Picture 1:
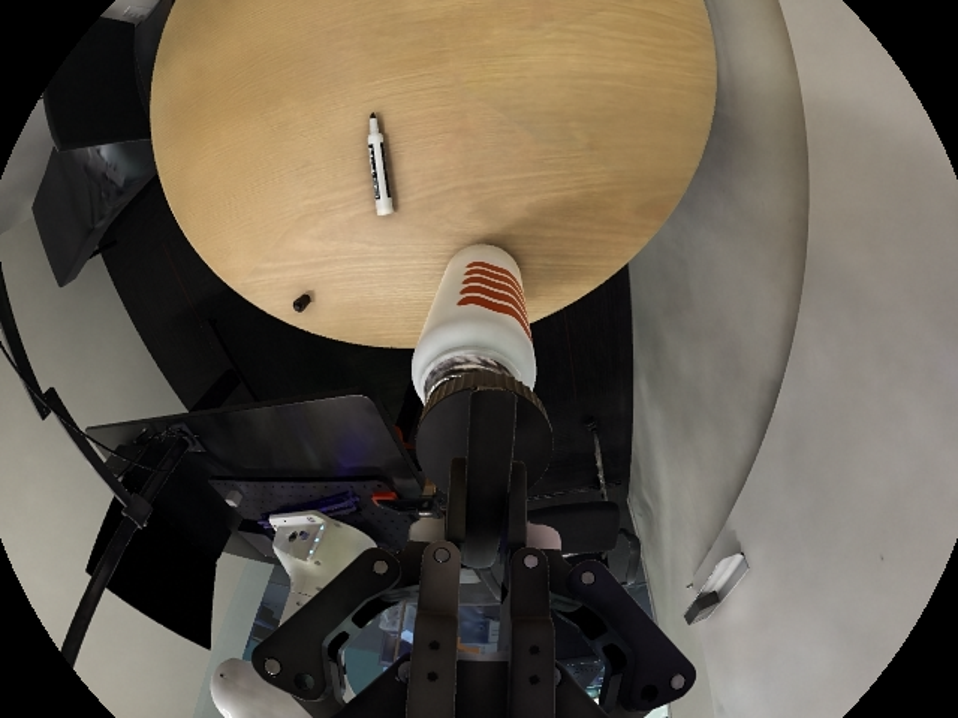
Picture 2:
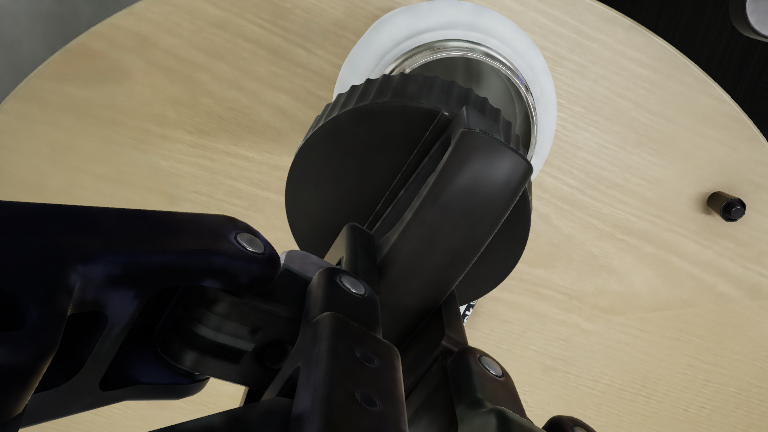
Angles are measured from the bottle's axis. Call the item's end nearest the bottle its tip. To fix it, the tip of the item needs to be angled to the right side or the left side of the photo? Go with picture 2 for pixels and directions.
It needs to be angled to the left side.
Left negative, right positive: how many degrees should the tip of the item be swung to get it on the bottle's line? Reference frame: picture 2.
-10°
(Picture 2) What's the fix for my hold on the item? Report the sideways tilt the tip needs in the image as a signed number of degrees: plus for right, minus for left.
-10°
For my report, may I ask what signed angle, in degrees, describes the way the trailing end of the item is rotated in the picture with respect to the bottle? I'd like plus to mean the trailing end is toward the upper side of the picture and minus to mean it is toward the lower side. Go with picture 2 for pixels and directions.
-14°
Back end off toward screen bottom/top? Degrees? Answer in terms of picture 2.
Toward screen bottom, 14°
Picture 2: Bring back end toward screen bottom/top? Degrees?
Toward screen top, 14°
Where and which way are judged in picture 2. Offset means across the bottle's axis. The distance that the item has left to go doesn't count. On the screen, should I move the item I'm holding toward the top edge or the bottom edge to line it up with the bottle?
top
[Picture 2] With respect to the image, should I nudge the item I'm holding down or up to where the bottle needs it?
up
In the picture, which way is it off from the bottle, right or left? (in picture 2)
left
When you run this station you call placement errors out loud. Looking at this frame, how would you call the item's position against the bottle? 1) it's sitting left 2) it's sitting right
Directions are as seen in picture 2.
1
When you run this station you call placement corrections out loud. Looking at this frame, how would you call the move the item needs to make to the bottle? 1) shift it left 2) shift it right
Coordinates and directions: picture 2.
2
